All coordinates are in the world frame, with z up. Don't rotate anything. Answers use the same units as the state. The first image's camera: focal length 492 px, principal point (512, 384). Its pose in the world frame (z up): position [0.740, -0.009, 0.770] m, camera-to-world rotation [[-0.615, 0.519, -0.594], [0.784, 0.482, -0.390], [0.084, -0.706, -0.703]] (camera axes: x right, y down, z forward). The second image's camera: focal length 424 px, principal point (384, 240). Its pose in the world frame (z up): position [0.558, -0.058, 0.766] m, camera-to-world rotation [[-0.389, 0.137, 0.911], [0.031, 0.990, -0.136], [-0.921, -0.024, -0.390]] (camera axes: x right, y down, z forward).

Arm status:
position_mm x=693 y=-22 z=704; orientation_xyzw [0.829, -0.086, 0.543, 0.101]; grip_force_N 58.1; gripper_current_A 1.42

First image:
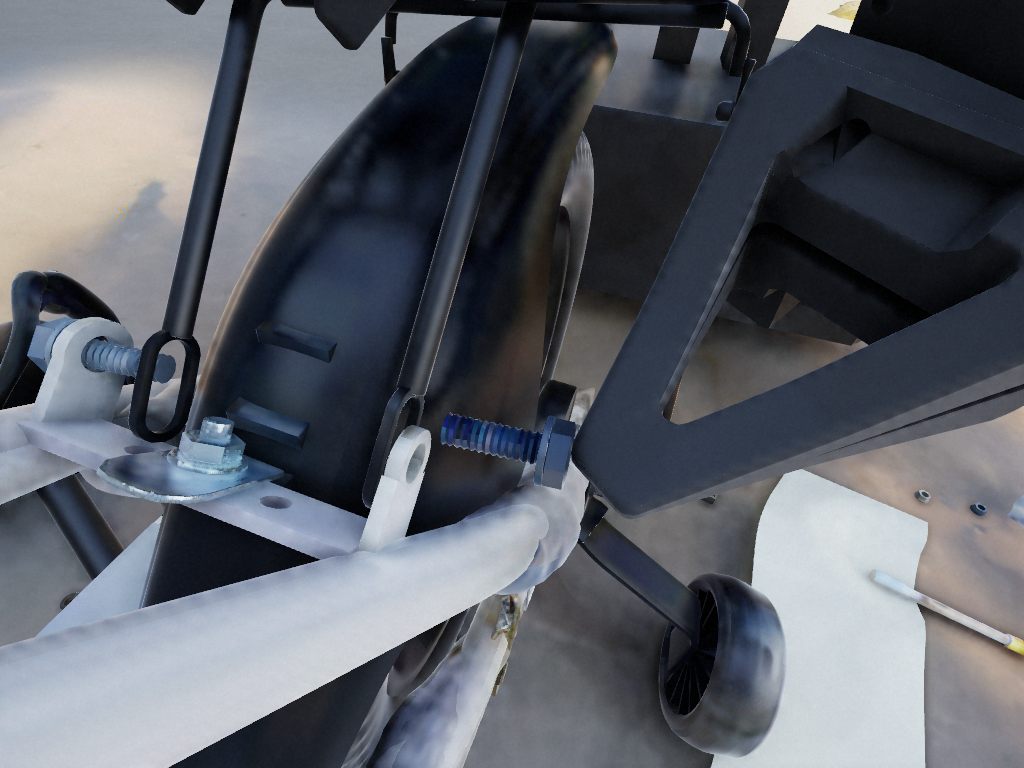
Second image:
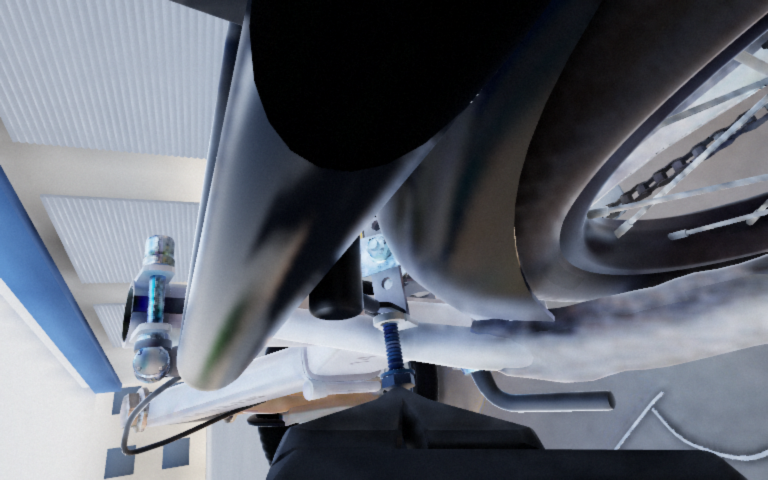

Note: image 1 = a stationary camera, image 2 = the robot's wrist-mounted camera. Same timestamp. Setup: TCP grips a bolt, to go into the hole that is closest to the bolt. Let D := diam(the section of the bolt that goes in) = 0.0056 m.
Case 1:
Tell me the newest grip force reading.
58.1 N
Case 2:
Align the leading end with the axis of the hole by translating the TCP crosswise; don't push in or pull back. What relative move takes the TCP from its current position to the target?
x=6 y=2 z=-3
